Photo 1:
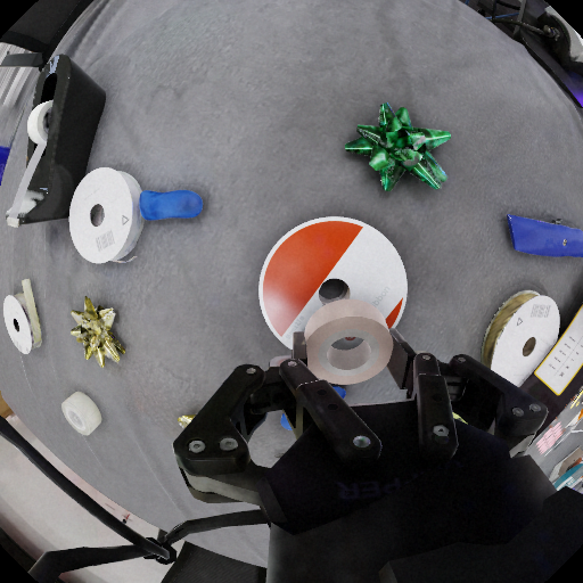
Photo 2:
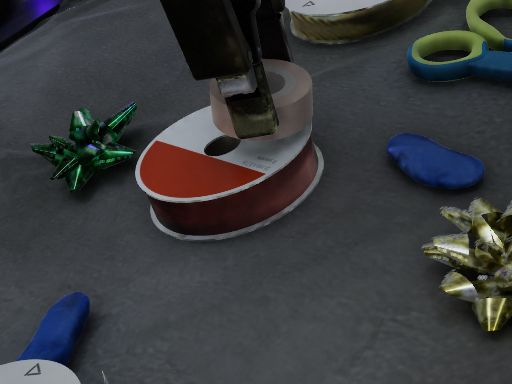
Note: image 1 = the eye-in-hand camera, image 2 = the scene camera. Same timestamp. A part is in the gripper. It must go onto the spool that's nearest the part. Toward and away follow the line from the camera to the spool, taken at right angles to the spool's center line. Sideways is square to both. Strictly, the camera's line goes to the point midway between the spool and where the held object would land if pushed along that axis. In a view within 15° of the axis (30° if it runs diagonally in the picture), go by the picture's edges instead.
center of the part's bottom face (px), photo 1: (346, 334)
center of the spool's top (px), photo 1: (334, 294)
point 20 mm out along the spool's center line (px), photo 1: (337, 302)
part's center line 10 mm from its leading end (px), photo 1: (347, 344)
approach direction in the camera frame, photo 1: [0.07, -0.23, 0.97]
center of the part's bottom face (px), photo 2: (262, 114)
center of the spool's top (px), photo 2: (222, 144)
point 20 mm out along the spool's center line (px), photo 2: (210, 113)
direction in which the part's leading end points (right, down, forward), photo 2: [0.06, 0.82, 0.58]
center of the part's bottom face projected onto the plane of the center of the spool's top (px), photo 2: (267, 129)
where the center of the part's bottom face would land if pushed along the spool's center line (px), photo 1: (344, 329)
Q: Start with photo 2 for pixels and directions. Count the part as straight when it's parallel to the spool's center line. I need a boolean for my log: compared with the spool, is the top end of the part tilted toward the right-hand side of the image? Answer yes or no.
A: yes
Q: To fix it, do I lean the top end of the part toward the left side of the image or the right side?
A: Left side
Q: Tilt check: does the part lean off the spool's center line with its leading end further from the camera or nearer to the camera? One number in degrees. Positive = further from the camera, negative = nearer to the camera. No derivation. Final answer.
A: 5
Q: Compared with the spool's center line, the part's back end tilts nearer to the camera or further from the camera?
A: nearer
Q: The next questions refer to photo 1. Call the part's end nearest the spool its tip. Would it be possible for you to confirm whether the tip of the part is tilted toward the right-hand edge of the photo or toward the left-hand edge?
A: It is tilted toward the right-hand edge.
